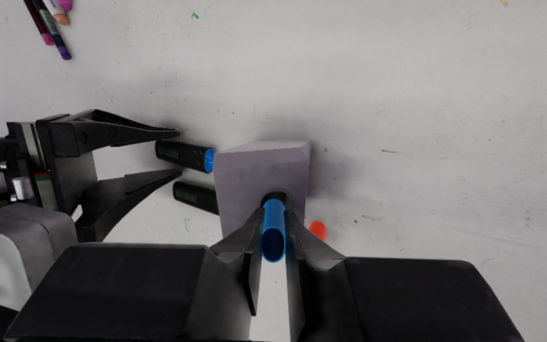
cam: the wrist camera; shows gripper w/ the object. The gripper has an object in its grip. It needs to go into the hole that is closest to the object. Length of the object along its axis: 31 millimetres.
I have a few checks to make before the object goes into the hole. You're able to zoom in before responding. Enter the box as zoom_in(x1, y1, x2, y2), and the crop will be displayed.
zoom_in(230, 170, 330, 270)
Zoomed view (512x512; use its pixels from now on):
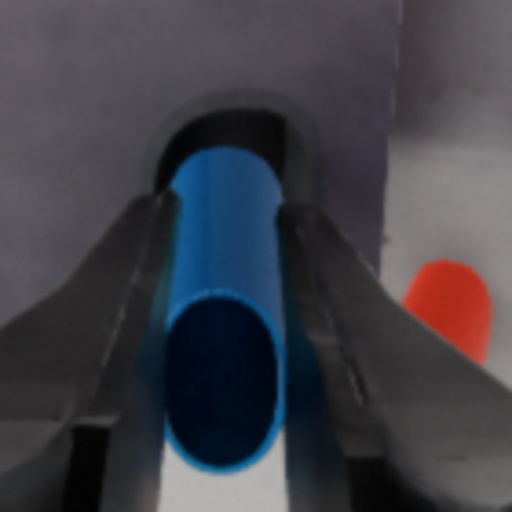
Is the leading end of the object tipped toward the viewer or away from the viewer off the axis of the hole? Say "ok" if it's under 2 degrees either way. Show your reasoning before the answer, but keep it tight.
Leading end at (225, 234)
30 mm back along its center line: (220, 381)
If it were straight, that would be at (270, 403)
The difference has a component of 29.8 px toward the viewer
At about 6.11 px/mm, that's 29.8 / 6.11 = 4.9 mm
Its rear end leans asin(4.9 / 30) = 9° that way, so its leading end points away from the viewer
So: Away
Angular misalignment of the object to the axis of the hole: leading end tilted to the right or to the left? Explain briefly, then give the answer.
Leading end at (225, 234)
30 mm back along its center line: (220, 381)
If it were straight, that would be at (270, 403)
The difference has a component of 42.5 px to the left
At about 8.8 px/mm, that's 42.5 / 8.8 = 4.8 mm
Its rear end leans asin(4.8 / 30) = 9° that way, so its leading end points to the right
So: Right
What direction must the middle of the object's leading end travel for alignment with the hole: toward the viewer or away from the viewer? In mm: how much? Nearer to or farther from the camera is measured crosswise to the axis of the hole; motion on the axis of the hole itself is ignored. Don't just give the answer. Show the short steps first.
Leading end at (225, 234), hole at (232, 207)
Gap along the axis ≈ 3.5 mm
Pushed straight in, it lands at (221, 217)
Its miss has a component of 7.1 px away from the viewer
Scale that way ≈ 5.57 px/mm
Offset = 7.1 / 5.57 = 1.3 mm
So: 1.3 mm toward
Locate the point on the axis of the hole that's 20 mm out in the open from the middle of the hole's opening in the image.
(261, 308)
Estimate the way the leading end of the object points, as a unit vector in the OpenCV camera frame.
[0.02, -0.38, 0.93]
